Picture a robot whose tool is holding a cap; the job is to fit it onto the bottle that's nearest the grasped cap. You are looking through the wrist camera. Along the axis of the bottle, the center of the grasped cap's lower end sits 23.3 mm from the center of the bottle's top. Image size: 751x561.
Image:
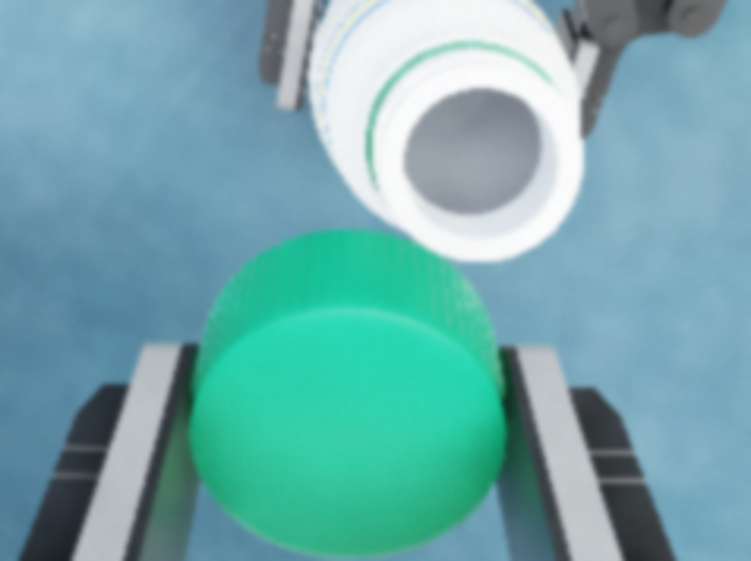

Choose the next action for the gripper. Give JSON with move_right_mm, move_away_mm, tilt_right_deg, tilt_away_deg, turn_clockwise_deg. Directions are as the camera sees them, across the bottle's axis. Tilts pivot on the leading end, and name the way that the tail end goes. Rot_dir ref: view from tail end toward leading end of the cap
{"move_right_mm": 26.1, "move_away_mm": -16.7, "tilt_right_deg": 3, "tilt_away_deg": -13, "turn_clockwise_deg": 0}
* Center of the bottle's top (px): (480, 164)
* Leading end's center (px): (348, 354)
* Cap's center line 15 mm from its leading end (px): (347, 432)
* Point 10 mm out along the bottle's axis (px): (490, 181)
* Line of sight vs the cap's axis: 39°
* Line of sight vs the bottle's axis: 17°
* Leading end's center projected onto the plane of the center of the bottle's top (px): (348, 290)
